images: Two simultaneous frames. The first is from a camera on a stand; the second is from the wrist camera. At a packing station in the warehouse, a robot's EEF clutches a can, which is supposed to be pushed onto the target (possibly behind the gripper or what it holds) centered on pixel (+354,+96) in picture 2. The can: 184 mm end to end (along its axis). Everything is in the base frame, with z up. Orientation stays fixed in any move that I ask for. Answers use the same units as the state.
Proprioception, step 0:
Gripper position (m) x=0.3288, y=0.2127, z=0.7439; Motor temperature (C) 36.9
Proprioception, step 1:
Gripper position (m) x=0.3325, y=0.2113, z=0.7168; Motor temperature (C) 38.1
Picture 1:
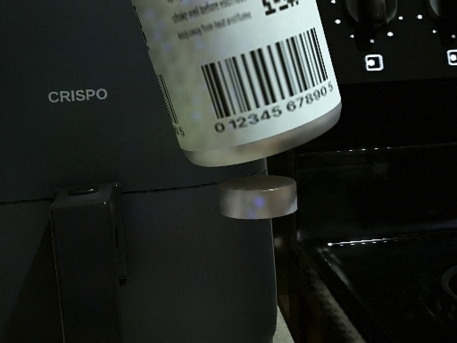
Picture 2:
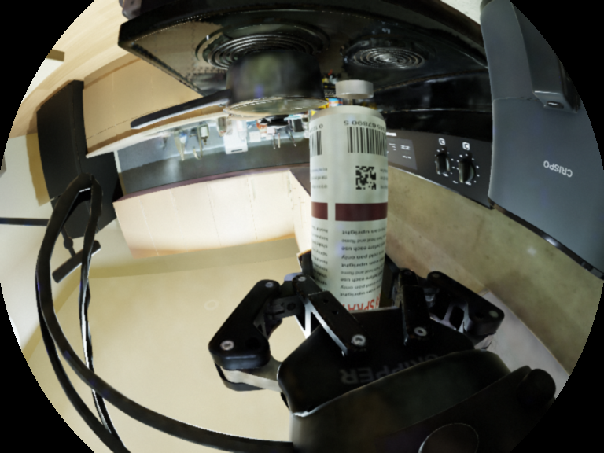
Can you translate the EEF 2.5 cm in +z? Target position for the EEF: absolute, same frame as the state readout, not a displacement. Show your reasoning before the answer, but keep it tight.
Now at x=0.3325, y=0.2113, z=0.7168
Move by x=0.0000, y=0.0000, z=0.0250
x: 0.3325 + 0.0000 = 0.3325
y: 0.2113 + 0.0000 = 0.2113
z: 0.7168 + 0.0250 = 0.7418
Answer: x=0.3325, y=0.2113, z=0.7418
